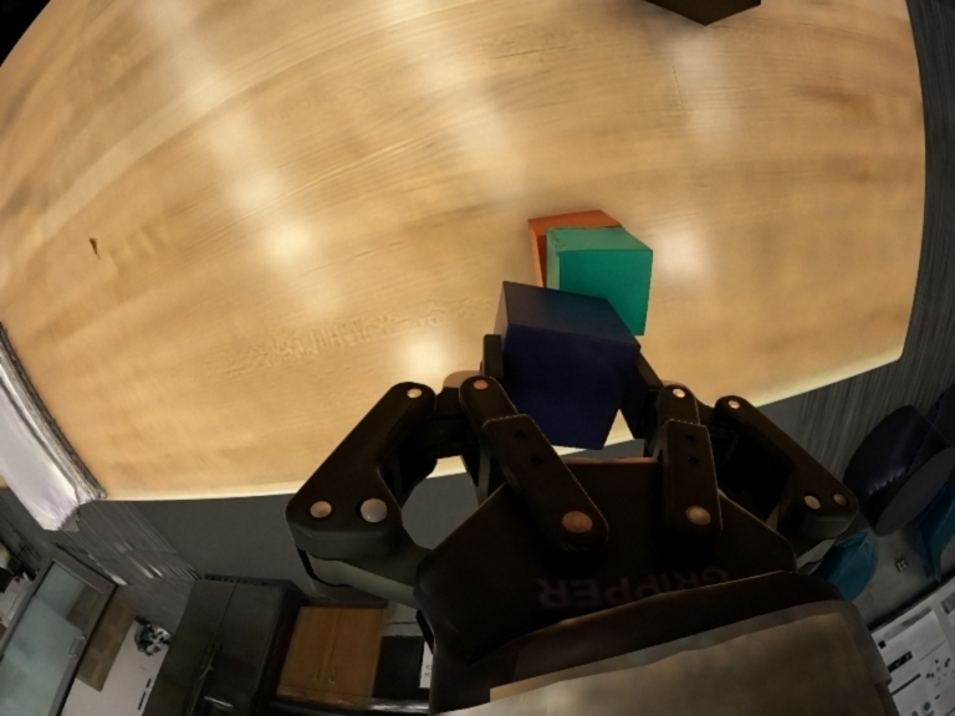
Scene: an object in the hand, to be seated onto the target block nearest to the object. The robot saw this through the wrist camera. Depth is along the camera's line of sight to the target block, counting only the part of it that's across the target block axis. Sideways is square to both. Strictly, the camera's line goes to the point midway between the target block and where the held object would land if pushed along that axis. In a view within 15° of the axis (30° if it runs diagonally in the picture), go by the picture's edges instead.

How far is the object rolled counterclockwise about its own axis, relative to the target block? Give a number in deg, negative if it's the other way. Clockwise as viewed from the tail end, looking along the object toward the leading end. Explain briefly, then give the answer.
Across its leading end, its midline runs from [493, 329] to [594, 345]
Matched to the target block, that would run from [493, 339] to [595, 335]
So it's rolled about 12° clockwise
Final answer: -12
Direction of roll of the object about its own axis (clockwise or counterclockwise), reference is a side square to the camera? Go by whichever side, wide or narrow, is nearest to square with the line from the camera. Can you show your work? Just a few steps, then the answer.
Across its leading end, its midline runs from [493, 329] to [594, 345]
Square to the camera, that would run from [495, 351] to [595, 323]
So it's rolled about 27° clockwise
Final answer: Clockwise
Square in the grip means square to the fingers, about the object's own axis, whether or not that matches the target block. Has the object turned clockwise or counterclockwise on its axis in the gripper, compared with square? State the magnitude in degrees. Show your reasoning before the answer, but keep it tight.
Across its leading end, its midline runs from [493, 329] to [594, 345]
Square in the fingers, that would run from [493, 334] to [595, 340]
So it's rolled about 6° clockwise
Final answer: Clockwise, 6°
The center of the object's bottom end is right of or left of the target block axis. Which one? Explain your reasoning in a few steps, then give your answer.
Leading end at [545, 337], target block at [604, 295]
Gap along the axis ≈ 1.9 mm
Pushed straight on, it lands at [544, 335]
Its miss has a component of 70.7 px left
Scale that way ≈ 2.11 px/mm
Offset = 70.7 / 2.11 = 33.5 mm
Final answer: Left
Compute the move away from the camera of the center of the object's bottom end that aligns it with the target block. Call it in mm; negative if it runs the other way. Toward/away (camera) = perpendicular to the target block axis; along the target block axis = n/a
-6.6
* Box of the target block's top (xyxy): [554, 249, 654, 340]
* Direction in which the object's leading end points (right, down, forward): [0.02, -0.47, 0.88]
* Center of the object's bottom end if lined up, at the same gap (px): [605, 297]
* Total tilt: 1°
